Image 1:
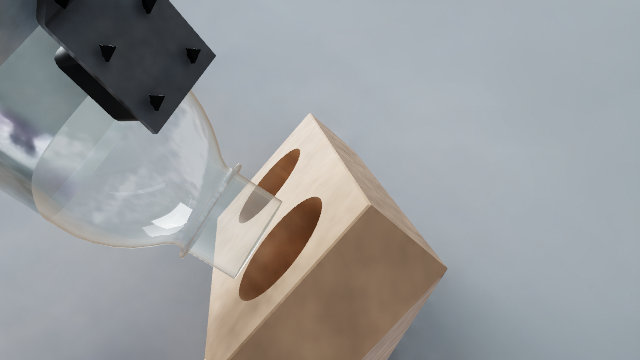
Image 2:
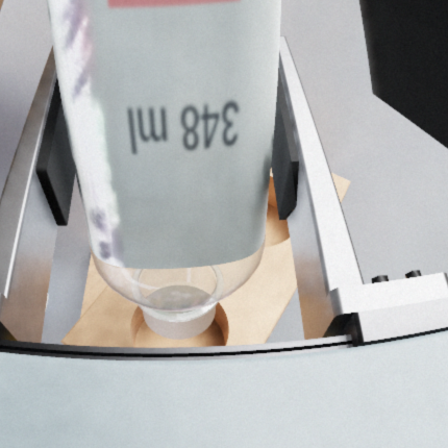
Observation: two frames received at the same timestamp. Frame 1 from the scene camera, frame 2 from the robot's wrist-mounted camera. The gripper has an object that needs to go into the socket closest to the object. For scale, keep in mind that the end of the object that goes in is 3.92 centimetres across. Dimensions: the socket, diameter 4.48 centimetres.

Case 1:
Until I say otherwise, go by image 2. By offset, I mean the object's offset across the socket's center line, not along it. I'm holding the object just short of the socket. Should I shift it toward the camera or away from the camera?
I should shift it toward the camera.
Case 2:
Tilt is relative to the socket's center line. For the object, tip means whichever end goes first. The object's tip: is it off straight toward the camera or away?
Toward, by 14°.
